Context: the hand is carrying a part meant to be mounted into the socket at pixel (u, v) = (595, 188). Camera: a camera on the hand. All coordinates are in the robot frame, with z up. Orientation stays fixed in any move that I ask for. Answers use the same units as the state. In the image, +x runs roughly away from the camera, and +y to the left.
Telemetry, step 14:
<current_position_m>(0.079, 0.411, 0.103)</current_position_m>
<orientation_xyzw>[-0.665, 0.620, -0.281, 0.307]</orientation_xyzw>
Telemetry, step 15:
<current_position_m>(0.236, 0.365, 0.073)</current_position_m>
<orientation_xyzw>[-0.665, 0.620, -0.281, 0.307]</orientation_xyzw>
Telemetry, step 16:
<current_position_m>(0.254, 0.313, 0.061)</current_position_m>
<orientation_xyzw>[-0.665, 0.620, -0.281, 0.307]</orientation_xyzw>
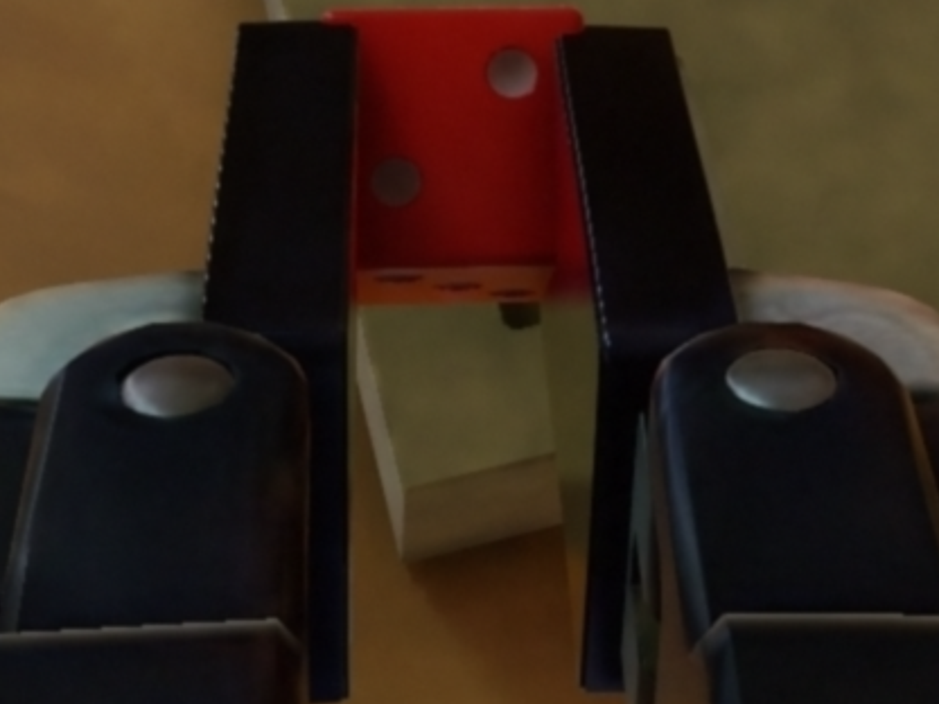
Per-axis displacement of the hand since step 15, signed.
(0.018, -0.052, -0.012)
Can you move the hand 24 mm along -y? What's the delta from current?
(0.000, -0.024, 0.000)
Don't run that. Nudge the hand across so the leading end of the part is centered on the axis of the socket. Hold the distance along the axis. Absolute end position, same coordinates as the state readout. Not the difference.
(0.266, 0.302, 0.061)
